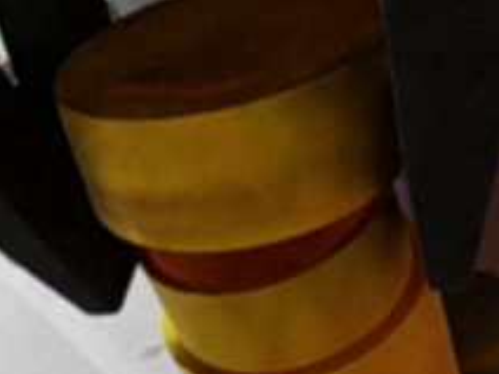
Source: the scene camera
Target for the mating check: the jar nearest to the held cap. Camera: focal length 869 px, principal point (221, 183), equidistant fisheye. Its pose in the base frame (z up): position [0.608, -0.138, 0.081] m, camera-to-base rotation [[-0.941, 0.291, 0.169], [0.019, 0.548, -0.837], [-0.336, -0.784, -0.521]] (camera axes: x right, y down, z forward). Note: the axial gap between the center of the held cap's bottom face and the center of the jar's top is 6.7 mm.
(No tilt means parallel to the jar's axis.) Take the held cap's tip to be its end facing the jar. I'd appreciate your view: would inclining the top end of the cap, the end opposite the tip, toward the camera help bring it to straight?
Yes
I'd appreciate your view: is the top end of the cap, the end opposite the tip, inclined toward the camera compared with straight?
No
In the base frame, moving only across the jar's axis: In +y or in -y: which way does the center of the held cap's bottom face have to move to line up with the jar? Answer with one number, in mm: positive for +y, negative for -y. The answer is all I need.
-2.3
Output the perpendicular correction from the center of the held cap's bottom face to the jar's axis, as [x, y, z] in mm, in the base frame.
[1.6, -2.3, 0.0]
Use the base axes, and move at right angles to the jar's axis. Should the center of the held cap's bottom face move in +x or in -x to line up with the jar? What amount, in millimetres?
1.6 mm +x
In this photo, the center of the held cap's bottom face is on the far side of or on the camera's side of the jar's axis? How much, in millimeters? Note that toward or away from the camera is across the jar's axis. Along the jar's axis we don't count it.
2.5 mm to the camera's side
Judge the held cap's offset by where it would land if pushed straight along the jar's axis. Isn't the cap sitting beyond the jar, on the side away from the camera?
No
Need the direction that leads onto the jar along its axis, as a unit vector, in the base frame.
[0.00, 0.00, -1.00]
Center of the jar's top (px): (258, 201)
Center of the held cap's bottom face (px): (252, 150)
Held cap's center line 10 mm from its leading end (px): (224, 43)
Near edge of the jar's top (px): (289, 280)
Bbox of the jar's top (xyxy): [134, 124, 388, 294]
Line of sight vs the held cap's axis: 62°
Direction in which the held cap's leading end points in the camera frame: [0.24, 0.84, 0.49]
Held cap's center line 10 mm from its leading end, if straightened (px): (212, 49)
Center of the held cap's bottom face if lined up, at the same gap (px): (234, 141)
